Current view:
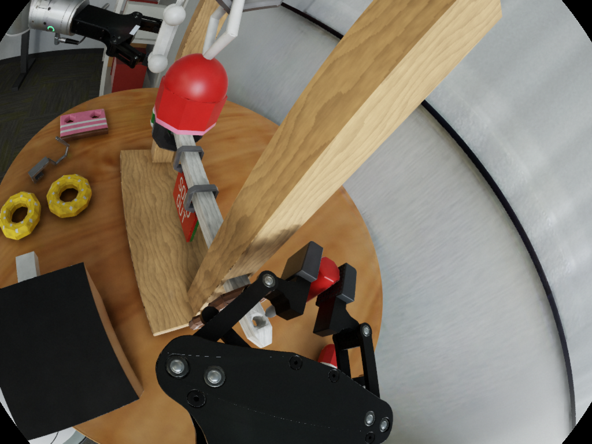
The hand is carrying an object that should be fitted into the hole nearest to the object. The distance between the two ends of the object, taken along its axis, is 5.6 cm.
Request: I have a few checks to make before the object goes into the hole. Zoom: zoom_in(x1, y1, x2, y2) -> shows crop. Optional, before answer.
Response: zoom_in(210, 260, 310, 360)
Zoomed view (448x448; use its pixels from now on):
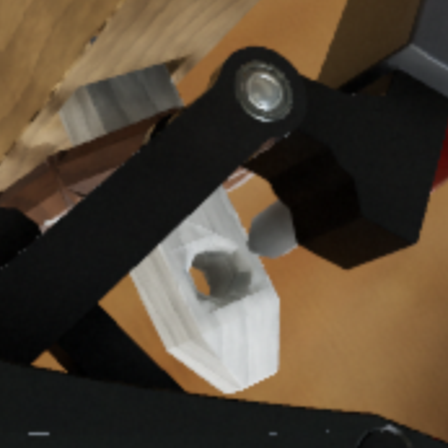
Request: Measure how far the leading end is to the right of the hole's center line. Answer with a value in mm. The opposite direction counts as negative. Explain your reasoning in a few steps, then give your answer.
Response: Leading end at (254, 246), hole at (218, 270)
Gap along the axis ≈ 3.5 mm
Pushed straight in, it lands at (243, 253)
Its miss has a component of 23.8 px right
Scale that way ≈ 6.96 px/mm
Offset = 23.8 / 6.96 = 3.4 mm
=> 3.4
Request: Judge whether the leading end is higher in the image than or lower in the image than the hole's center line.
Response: higher
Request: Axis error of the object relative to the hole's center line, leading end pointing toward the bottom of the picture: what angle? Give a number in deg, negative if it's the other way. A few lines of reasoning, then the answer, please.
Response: Leading end at (254, 246)
10 mm back along its center line: (294, 218)
If it were straight, that would be at (288, 226)
The difference has a component of 8.9 px toward the top of the picture
At about 7.37 px/mm, that's 8.9 / 7.37 = 1.2 mm
Its tail end leans asin(1.2 / 10) = 7° that way, so its leading end points toward the bottom of the picture
=> 7
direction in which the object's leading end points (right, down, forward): [-0.58, 0.62, 0.53]
